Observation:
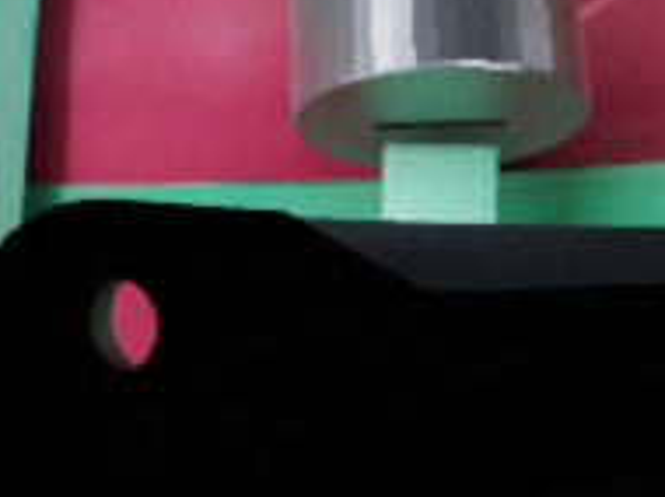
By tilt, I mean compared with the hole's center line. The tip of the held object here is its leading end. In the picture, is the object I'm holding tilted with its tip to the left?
No

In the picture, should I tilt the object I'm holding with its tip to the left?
Yes

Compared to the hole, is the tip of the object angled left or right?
Right.

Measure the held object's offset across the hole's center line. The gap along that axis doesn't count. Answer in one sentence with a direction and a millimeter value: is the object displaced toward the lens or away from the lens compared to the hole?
It is displaced 4.0 mm away from the lens.

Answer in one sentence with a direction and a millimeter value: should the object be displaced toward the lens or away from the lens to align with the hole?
It should be displaced 4.0 mm toward the lens.

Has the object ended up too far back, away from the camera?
Yes
